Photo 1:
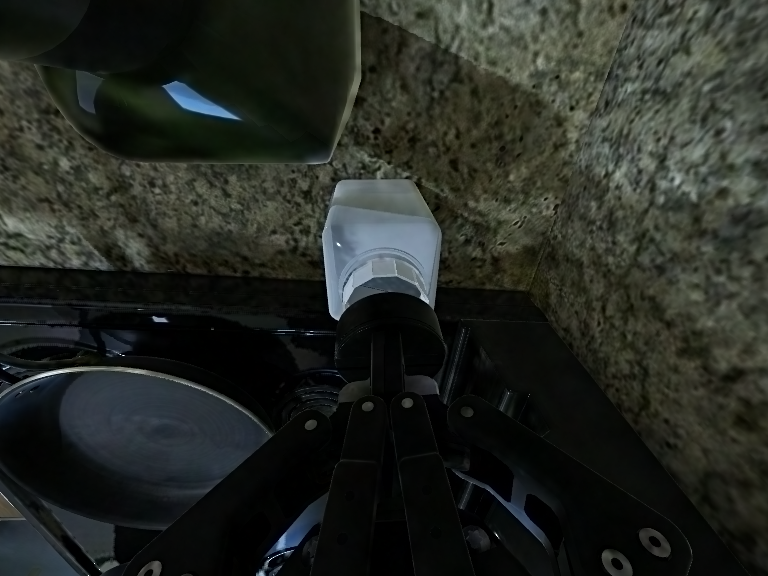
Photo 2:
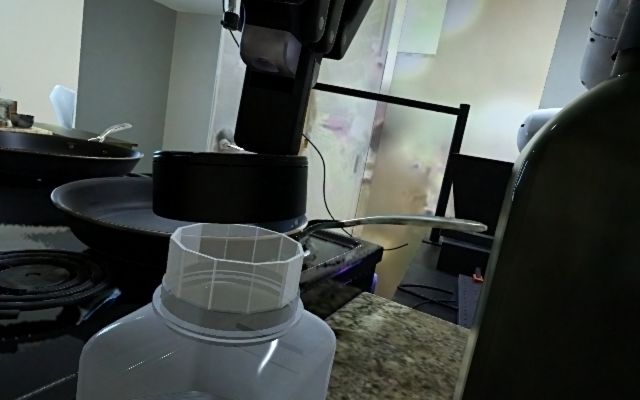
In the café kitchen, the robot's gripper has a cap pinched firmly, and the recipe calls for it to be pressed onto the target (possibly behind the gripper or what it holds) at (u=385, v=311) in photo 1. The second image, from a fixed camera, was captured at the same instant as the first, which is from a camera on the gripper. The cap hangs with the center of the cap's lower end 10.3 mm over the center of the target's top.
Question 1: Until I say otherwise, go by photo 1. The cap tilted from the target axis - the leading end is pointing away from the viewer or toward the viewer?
toward

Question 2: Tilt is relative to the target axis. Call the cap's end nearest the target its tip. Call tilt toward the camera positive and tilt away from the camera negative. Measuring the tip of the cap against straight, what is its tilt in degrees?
+8°

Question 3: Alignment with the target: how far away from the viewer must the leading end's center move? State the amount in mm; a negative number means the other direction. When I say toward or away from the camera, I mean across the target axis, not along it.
-5.0

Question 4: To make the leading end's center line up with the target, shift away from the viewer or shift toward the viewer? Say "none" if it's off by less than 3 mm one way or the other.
toward
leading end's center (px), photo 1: (387, 330)
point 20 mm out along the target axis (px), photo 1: (388, 334)
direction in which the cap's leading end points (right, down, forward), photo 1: [-0.07, -0.63, 0.77]
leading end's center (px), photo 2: (232, 211)
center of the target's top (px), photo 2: (240, 240)
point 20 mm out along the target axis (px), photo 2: (247, 188)
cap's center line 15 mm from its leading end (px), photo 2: (233, 171)
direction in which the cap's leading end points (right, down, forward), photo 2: [-0.04, 0.99, 0.12]
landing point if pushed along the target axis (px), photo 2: (228, 237)
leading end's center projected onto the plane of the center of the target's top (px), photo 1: (386, 318)

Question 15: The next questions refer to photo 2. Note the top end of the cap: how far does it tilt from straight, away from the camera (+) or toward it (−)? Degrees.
4°
